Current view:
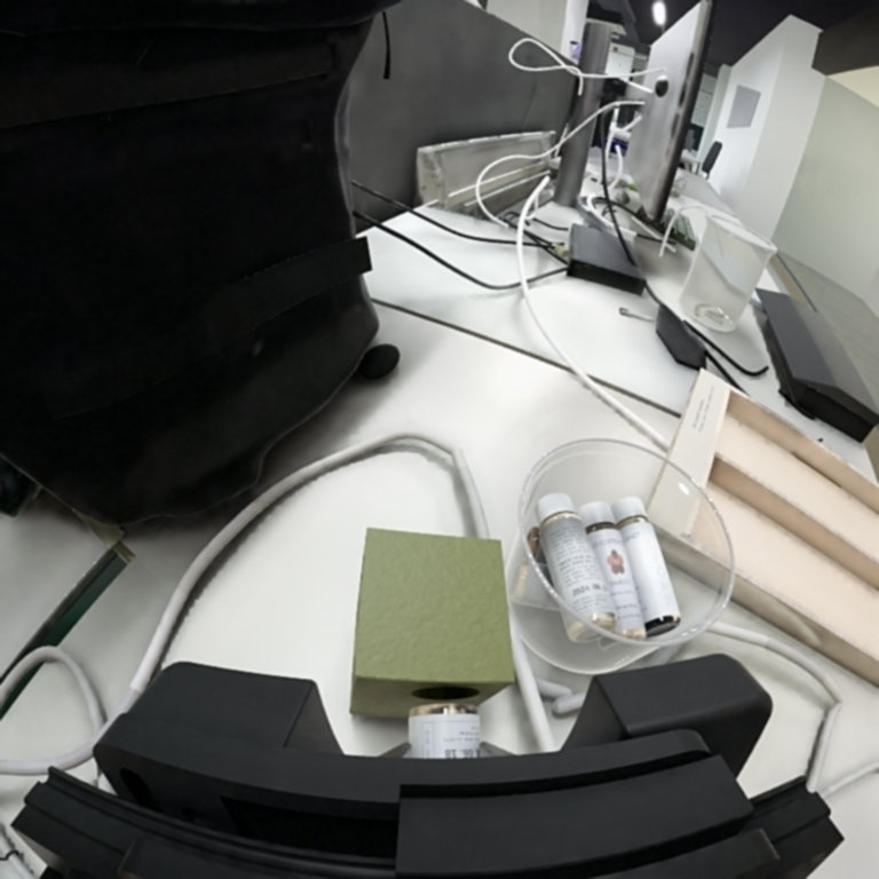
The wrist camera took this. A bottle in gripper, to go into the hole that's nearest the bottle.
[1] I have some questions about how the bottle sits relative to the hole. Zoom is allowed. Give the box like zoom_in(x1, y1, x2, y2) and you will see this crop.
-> zoom_in(370, 670, 500, 800)
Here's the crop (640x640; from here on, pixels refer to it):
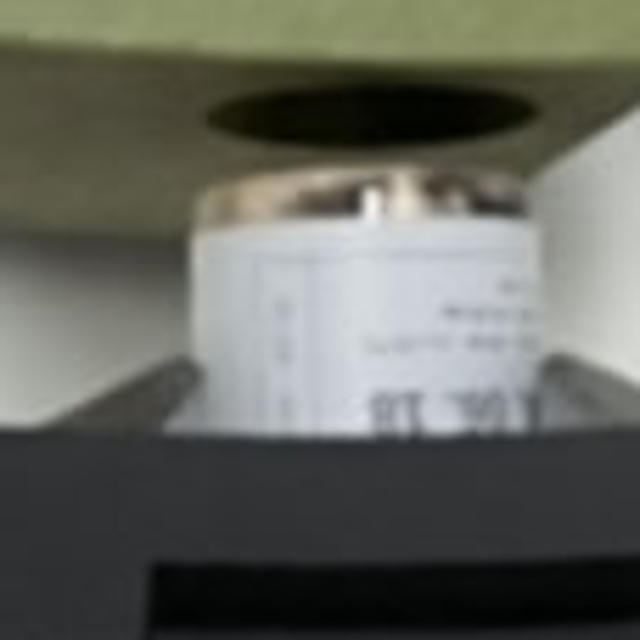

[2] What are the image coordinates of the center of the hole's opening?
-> (371, 119)

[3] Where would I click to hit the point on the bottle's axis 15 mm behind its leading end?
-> (370, 388)

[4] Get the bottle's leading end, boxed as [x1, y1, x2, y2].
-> [196, 162, 528, 207]

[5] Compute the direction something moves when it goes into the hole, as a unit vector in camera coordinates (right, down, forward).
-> [-0.02, -0.72, 0.70]

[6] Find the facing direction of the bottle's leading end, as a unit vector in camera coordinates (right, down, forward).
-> [-0.03, -0.74, 0.67]

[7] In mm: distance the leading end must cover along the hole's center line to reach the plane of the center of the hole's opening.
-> 5.8 mm

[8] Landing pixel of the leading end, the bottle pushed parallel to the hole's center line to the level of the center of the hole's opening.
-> (361, 110)

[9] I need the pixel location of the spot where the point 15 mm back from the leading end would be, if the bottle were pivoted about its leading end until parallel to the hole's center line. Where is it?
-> (366, 387)

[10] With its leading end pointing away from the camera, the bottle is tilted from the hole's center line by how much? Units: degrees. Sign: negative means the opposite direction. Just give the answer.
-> -2

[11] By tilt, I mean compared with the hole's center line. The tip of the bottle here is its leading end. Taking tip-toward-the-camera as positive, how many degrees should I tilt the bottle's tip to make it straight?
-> -2 degrees

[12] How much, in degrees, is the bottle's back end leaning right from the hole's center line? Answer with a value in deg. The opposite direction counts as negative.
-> 1
